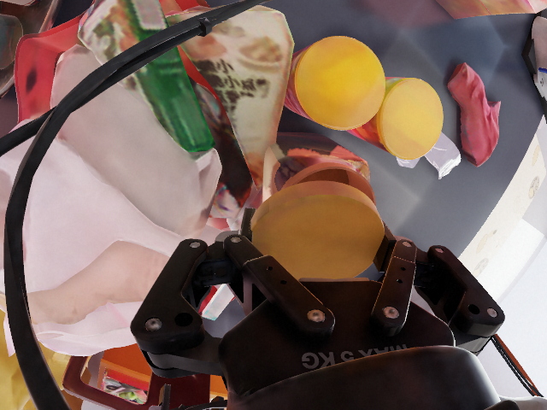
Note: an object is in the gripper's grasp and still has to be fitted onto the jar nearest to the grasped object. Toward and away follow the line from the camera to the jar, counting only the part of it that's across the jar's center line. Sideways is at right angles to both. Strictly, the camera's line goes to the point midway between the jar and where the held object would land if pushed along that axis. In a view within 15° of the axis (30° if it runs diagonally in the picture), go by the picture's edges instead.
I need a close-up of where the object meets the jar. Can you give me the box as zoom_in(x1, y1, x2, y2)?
zoom_in(180, 90, 410, 320)
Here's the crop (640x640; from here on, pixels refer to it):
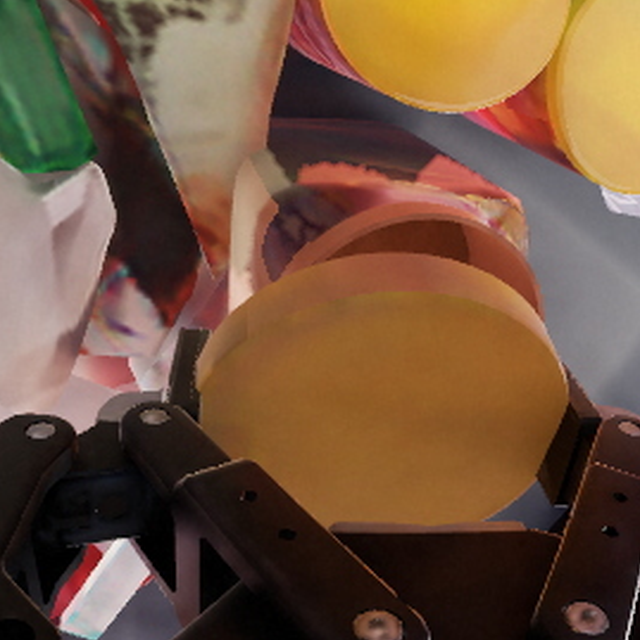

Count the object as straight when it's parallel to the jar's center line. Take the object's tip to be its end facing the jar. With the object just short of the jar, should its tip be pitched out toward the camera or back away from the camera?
Back away from the camera

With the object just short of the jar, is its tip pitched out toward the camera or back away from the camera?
Out toward the camera

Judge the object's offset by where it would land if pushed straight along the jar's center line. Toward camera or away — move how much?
10 mm away from the camera.
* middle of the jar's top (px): (412, 355)
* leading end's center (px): (376, 408)
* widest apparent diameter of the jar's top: 296 px
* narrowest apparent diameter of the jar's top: 241 px
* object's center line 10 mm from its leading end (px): (381, 443)
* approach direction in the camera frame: [-0.14, -0.44, 0.89]
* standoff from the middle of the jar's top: 24 mm
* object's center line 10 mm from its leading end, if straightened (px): (389, 435)
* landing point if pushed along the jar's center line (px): (348, 354)
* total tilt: 15°
